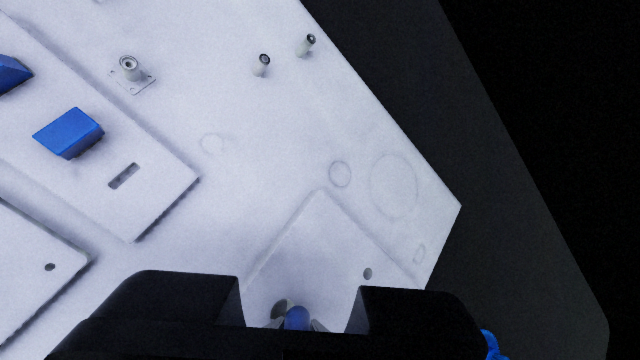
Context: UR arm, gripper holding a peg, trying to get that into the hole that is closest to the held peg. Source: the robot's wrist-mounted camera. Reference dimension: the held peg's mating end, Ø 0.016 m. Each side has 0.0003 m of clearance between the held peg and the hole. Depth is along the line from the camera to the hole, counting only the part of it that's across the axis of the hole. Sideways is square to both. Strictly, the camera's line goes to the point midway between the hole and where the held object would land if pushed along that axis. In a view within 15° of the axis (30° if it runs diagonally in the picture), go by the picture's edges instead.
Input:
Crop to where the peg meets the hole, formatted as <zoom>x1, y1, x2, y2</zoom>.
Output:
<zoom>260, 250, 360, 350</zoom>
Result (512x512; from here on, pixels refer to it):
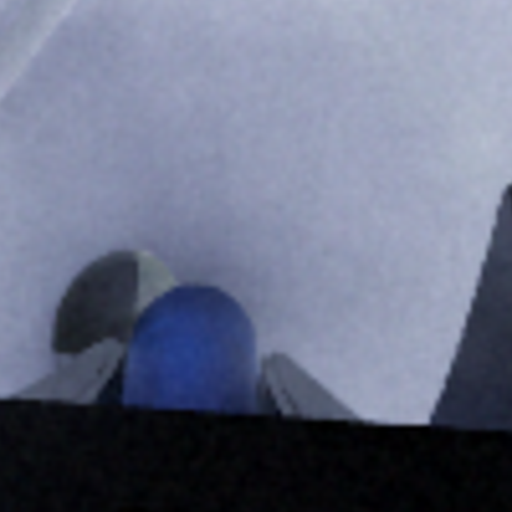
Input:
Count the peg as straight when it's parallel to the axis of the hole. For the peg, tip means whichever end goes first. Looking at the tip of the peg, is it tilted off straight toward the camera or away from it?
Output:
Away
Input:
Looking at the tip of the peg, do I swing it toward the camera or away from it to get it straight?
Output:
Toward
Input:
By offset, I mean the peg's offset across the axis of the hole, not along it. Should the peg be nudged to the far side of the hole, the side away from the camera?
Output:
No
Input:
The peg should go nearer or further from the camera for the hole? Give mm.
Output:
Nearer, 7 mm.
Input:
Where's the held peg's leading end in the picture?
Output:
(193, 351)
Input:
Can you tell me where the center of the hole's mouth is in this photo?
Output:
(118, 322)
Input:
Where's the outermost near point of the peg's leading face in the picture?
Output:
(149, 303)
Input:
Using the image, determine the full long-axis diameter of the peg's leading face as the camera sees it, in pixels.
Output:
139
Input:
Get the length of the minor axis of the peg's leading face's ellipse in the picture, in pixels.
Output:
128
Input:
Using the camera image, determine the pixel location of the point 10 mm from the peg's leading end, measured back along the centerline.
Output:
(190, 381)
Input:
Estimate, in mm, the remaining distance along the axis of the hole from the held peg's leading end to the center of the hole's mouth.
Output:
7 mm
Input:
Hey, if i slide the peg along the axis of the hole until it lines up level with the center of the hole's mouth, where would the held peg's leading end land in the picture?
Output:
(170, 332)
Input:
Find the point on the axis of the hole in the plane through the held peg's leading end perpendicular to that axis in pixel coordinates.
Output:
(140, 342)
